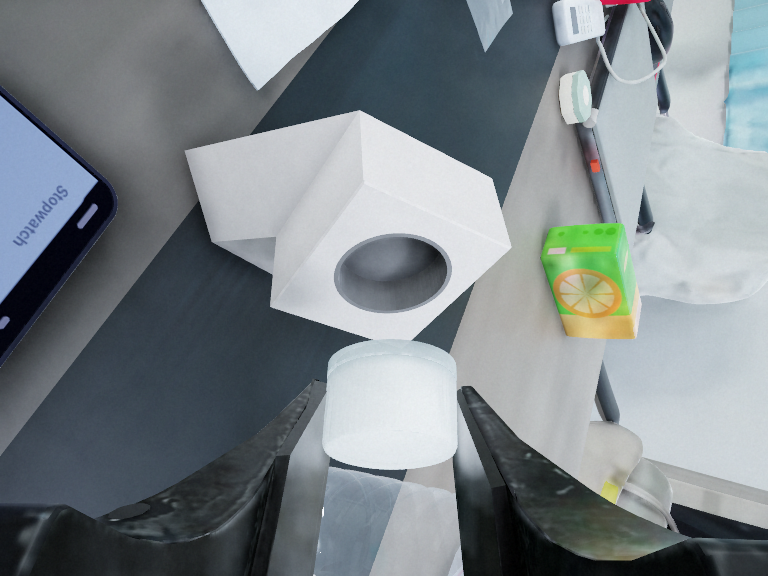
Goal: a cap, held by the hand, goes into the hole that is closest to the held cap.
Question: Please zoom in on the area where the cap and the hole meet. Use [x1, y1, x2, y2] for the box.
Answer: [160, 140, 570, 550]
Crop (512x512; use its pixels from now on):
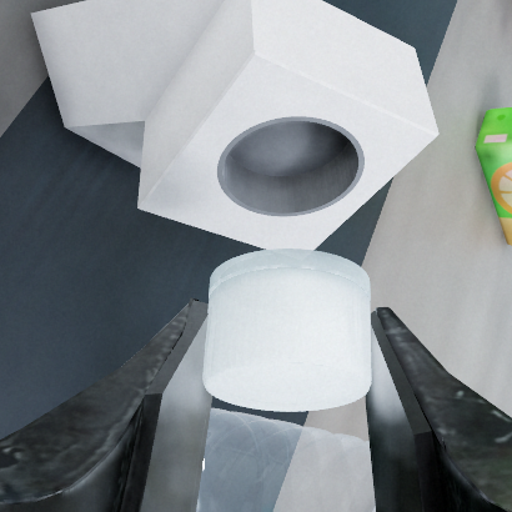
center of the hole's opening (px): (290, 170)
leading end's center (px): (289, 285)
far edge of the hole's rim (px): (294, 213)
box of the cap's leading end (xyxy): [209, 248, 369, 316]
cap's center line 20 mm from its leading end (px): (287, 385)
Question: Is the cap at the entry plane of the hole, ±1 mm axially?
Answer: no
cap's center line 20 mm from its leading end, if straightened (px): (296, 379)
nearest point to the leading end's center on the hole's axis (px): (303, 302)
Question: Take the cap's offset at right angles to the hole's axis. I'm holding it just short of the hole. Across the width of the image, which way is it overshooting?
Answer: To the left.
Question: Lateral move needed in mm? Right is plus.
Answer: 2 mm
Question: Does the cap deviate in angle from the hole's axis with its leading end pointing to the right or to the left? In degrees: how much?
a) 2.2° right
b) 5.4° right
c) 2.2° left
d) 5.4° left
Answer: b
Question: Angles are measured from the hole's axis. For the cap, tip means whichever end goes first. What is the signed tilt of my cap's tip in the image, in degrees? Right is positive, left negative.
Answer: 5.4°
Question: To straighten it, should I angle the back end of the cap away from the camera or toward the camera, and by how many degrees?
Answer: Toward the camera, 8.0 degrees
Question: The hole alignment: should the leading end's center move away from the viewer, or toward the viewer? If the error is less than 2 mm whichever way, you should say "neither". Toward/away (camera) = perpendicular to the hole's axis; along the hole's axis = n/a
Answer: away
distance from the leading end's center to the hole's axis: 7 mm
